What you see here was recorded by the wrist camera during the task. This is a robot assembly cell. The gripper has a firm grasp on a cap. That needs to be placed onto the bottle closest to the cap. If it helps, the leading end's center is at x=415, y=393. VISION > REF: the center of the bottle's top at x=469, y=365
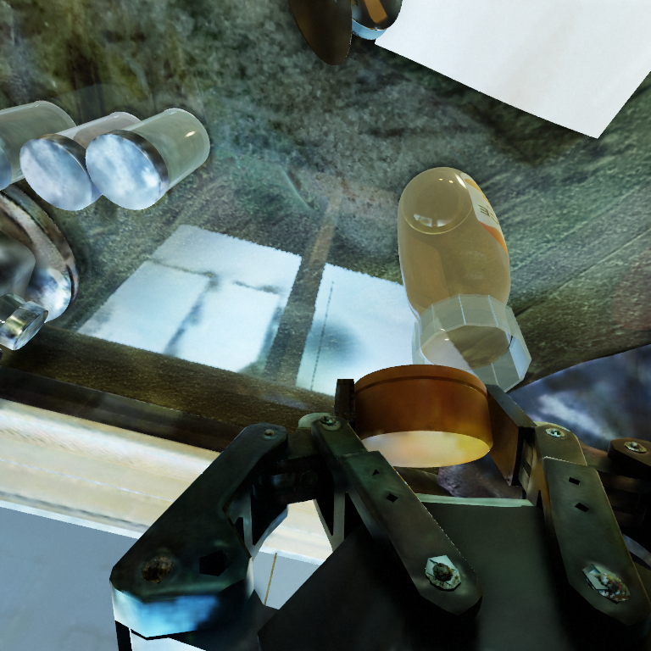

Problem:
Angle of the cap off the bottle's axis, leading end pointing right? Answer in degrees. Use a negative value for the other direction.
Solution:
1

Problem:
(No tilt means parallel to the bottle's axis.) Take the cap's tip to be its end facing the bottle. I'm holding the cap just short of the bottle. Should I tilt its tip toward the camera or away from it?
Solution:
Away from the camera.

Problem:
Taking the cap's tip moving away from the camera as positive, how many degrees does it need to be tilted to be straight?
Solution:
17°

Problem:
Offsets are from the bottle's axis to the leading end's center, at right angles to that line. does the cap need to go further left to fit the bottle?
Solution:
no

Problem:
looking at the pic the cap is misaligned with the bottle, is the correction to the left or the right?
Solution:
to the right
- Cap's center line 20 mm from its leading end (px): x=419, y=441
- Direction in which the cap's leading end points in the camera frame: [0.06, -0.83, 0.55]
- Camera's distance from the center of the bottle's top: 17.8 cm
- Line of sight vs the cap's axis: 66°
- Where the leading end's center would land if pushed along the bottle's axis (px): x=414, y=367
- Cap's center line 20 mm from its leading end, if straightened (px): x=418, y=434
